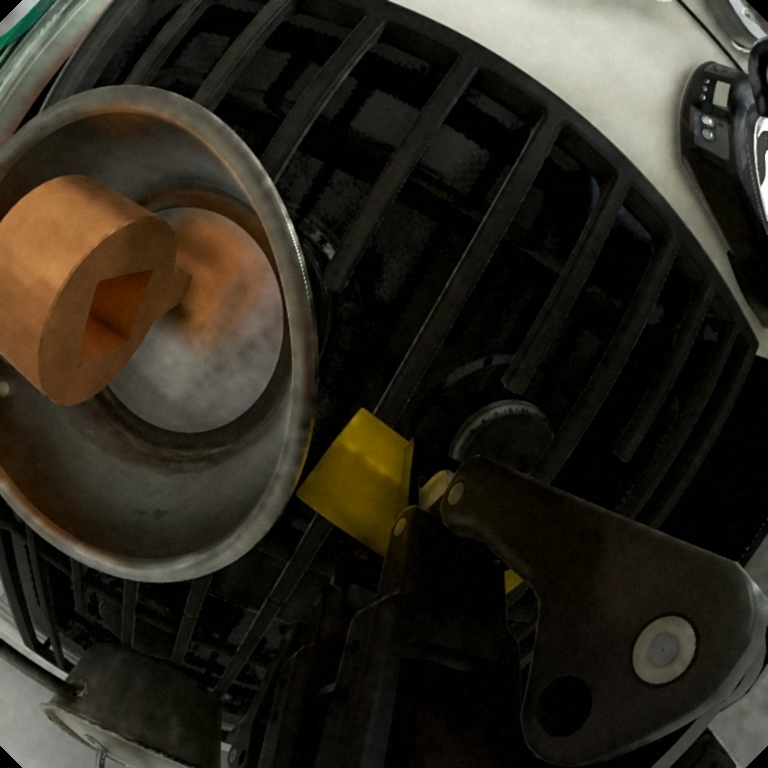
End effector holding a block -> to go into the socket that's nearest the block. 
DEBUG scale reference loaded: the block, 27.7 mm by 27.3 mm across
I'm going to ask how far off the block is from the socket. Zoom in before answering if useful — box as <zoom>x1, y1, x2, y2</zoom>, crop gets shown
<zoom>0, 130, 460, 590</zoom>
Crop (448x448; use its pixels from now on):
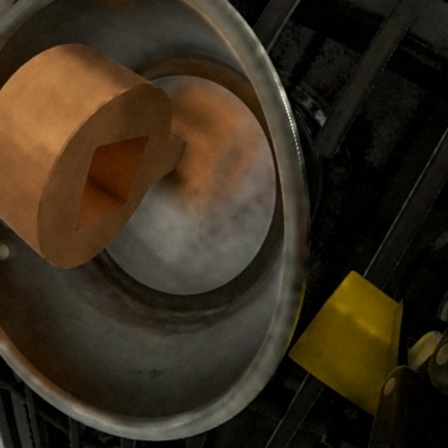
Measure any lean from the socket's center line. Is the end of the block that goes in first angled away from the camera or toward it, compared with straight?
away
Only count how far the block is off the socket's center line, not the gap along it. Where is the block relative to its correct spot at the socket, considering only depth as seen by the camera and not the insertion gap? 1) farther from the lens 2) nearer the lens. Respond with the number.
1
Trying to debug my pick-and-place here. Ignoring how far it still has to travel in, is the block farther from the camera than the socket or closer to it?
Farther
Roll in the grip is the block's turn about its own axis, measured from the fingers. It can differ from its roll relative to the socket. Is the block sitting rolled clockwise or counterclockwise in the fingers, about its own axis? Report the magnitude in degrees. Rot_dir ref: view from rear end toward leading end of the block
2 degrees clockwise
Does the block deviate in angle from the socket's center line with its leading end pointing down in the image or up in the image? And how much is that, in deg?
8 degrees up
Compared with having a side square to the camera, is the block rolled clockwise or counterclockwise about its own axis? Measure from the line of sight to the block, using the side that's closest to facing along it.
Counterclockwise
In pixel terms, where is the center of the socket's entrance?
[111, 180]
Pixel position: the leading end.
[320, 310]
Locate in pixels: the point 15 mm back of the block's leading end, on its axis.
[356, 337]
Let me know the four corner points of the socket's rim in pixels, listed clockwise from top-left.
[95, 147], [150, 135], [125, 205], [74, 232]
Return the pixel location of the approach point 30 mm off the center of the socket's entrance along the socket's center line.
[179, 226]
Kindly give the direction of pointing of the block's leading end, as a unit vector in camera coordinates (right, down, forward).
[-0.80, -0.60, 0.00]
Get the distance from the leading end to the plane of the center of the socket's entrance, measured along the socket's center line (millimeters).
83.8
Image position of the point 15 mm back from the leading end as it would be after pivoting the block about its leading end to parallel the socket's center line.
[358, 331]
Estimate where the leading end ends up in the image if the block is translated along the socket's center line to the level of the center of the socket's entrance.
[117, 184]
